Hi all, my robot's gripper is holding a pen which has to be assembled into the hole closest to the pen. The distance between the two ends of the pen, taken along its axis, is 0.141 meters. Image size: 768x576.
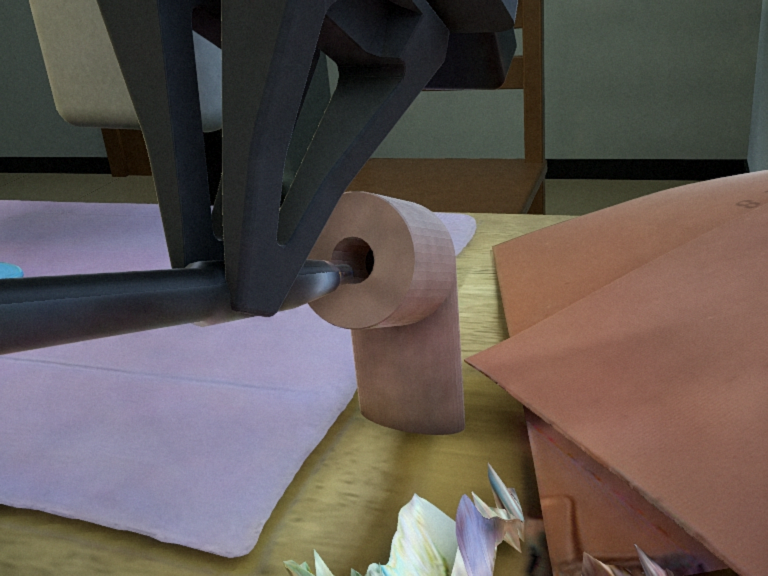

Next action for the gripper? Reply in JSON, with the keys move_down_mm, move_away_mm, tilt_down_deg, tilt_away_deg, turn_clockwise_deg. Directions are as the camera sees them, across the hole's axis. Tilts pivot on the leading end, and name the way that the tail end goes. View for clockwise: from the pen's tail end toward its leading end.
{"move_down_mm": -3.8, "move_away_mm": -0.9, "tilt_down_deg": -4, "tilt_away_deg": 3, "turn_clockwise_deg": 0}
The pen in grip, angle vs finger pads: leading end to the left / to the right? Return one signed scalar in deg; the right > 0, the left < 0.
-1
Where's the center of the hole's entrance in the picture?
[352, 260]
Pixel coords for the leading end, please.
[344, 274]
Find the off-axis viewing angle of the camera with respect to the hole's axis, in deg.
28
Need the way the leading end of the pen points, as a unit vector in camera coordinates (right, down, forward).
[0.40, -0.07, 0.91]
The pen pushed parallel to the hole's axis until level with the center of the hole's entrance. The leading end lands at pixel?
[349, 274]
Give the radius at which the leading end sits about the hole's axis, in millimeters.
3.9
